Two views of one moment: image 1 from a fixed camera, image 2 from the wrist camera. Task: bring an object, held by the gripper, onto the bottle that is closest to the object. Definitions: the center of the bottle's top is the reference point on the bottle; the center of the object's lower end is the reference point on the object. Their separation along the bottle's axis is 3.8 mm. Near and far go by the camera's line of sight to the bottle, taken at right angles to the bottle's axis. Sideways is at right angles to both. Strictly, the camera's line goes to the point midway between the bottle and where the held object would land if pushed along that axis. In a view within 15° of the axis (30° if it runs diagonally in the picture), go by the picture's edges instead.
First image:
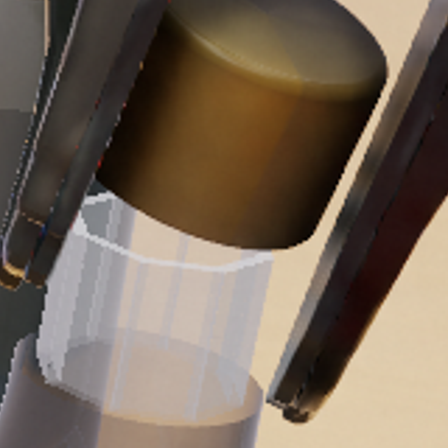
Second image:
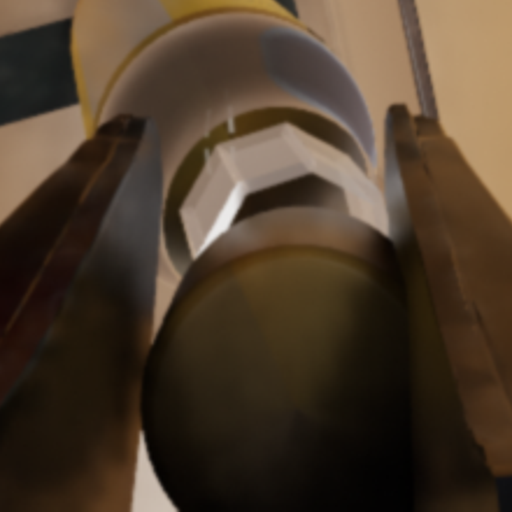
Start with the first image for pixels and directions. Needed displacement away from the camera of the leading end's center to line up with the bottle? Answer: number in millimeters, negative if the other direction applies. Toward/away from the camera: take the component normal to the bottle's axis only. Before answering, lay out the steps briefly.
The first image: leading end at [190, 174], bottle at [168, 231]
The second image: leading end at [301, 343], bottle at [301, 261]
Let g be the gap along the axis, d the offset away from the first image's camera, and s the offset to the right in the first image
s ≈ 1.0 mm
In the first image it looks 5.9 mm out along the axis: 0.95 g + 0.33 d = 5.9
In the second image it looks 6.7 mm out along the axis: 0.37 g + 0.82 d - 0.43 s = 6.7
Solving: g = 3.8 mm, d = 7.0 mm
Answer: -7.0
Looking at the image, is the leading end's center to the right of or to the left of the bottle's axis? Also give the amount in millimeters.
1.0 mm right
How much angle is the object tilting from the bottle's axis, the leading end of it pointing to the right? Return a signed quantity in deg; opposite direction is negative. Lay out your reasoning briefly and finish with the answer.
Leading end at [190, 174]
10 mm back along its center line: [229, 90]
If it were straight, that would be at [209, 80]
The difference has a component of 21.6 px to the right
At about 10.25 px/mm, that's 21.6 / 10.25 = 2.1 mm
Its back end leans asin(2.1 / 10) = 12° that way, so its leading end points to the left
Answer: -12
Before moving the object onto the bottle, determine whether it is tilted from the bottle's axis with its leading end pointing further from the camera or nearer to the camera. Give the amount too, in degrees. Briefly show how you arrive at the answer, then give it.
If it were straight, the object would be seen about 72° from end-on
It's seen about 66° from end-on
Its back end leans 72 - 66 = 6° nearer to the camera, so its leading end points further from the camera
Answer: 6 degrees further
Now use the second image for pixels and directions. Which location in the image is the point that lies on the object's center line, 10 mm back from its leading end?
[299, 375]
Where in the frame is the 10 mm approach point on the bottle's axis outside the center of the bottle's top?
[321, 295]
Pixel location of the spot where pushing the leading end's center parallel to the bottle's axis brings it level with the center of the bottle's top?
[294, 329]
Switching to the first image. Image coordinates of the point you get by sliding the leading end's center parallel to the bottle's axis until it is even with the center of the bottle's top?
[183, 210]
